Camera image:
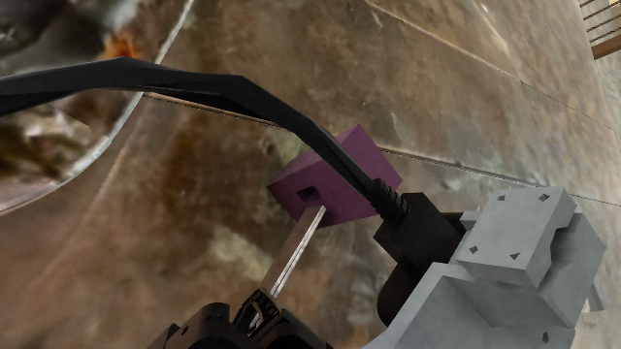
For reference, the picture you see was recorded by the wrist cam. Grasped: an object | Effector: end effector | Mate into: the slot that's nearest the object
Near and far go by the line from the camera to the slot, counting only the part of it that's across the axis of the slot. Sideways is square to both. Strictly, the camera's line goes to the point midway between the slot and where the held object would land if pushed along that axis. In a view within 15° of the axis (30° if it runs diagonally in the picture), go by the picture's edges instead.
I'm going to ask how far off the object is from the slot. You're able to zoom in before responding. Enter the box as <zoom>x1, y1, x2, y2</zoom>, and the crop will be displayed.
<zoom>260, 150, 400, 290</zoom>
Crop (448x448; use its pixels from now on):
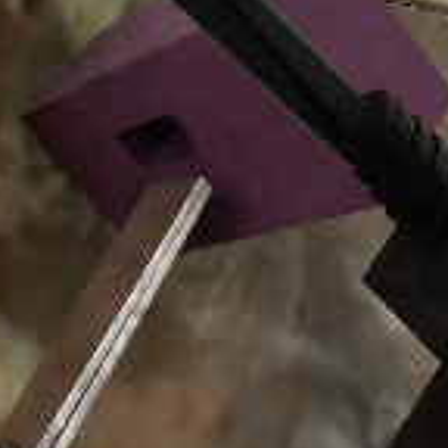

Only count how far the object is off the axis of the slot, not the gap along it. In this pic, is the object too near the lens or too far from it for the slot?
Too near

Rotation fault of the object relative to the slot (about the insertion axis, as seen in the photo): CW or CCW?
CW

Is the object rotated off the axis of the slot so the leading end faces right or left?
Left

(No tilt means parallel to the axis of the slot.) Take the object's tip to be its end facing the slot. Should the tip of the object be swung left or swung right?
It should be swung right.

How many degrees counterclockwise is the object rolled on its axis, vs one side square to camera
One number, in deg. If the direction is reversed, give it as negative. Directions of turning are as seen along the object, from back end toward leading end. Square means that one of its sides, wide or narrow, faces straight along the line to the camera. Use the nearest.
-33
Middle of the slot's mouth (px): (156, 142)
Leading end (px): (181, 185)
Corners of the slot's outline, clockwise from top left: (114, 135), (170, 112), (201, 149), (143, 170)
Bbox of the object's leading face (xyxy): [148, 174, 215, 195]
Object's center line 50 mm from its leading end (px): (49, 410)
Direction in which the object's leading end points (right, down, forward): [0.45, -0.69, 0.57]
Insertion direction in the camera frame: [0.54, -0.61, 0.58]

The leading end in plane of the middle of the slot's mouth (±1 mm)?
No
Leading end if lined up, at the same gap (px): (137, 165)
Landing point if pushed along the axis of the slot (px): (200, 162)
